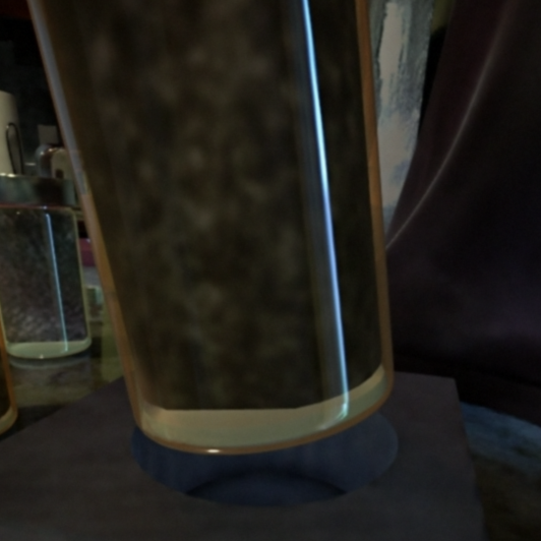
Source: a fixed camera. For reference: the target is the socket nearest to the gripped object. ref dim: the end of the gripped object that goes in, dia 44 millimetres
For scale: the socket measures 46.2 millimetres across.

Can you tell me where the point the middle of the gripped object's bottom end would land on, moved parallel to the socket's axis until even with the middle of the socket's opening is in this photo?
(269, 427)

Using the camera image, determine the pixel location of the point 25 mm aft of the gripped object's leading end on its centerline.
(246, 258)

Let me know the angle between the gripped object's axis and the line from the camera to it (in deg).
70 degrees

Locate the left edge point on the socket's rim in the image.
(135, 426)

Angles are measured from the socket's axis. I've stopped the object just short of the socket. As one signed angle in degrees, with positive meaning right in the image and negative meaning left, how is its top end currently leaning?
-10°

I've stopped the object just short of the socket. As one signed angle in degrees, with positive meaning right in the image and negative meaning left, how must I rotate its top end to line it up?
10°

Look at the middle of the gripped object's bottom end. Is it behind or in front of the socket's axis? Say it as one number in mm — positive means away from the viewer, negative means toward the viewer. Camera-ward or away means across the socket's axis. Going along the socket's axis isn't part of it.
+0.2

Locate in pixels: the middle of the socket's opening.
(268, 428)

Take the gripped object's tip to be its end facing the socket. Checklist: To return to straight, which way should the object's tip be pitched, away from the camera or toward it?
The tip should be pitched 4° away from the camera.

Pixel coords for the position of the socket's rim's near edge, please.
(266, 506)

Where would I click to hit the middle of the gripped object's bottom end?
(269, 403)

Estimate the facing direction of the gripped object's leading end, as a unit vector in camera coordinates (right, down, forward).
[0.12, 0.95, 0.30]
